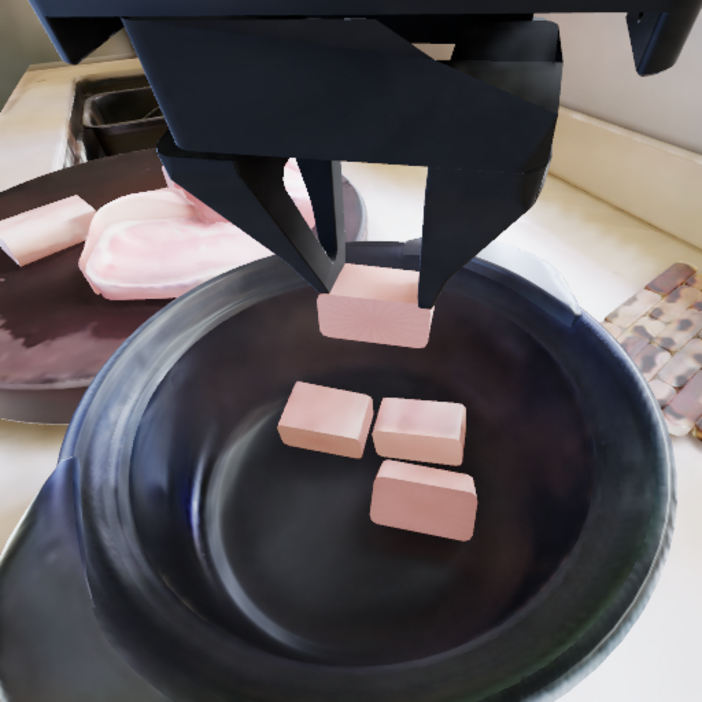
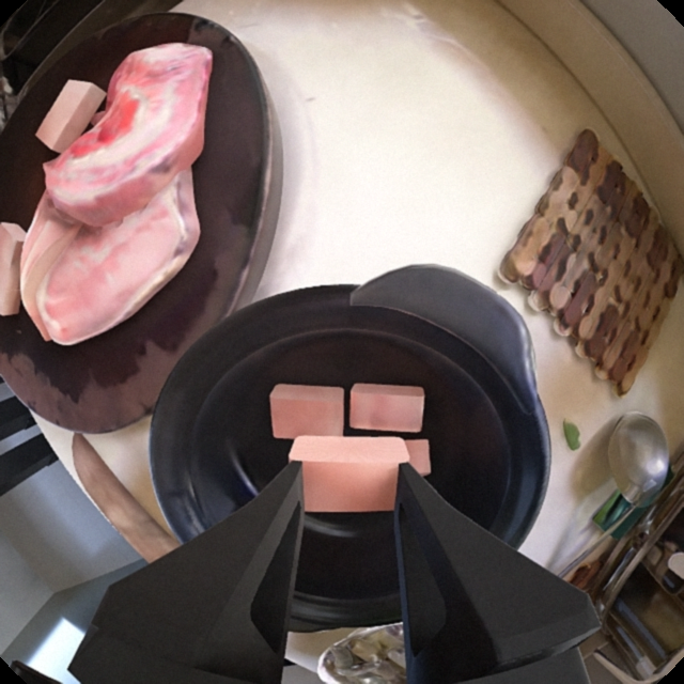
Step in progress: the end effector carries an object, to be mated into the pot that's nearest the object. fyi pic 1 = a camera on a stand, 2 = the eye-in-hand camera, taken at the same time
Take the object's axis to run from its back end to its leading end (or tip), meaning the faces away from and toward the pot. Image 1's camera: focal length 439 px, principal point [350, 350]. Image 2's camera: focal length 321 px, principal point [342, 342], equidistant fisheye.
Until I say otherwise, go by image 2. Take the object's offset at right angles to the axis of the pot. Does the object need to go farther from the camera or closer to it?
Farther from the camera, by 28 mm.
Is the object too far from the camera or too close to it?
Too close to the camera, by 28 mm.
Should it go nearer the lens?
No
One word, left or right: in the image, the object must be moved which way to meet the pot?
left
